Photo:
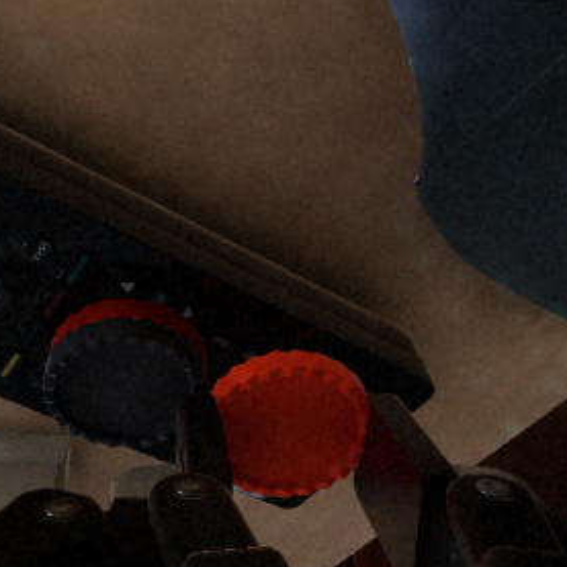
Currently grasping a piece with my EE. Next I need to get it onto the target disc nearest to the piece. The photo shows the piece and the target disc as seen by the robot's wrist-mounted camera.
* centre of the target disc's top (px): [123, 396]
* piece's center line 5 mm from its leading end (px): [288, 432]
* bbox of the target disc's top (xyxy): [42, 337, 206, 449]
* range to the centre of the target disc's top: 17.0 cm
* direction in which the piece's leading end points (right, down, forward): [0.00, -0.53, 0.85]
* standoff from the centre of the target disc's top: 3.6 mm
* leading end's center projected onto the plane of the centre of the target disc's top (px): [281, 402]
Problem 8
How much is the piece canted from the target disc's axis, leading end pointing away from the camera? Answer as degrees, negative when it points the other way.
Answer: 8
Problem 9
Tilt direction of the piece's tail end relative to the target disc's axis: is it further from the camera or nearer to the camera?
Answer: nearer
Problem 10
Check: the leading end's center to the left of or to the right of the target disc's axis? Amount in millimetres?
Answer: right, 31.8 mm
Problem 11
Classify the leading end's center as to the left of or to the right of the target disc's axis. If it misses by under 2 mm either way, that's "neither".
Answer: right
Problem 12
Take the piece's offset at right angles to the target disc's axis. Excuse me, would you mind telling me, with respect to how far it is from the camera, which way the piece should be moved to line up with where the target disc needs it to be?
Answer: Nearer the camera
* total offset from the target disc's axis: 32.0 mm
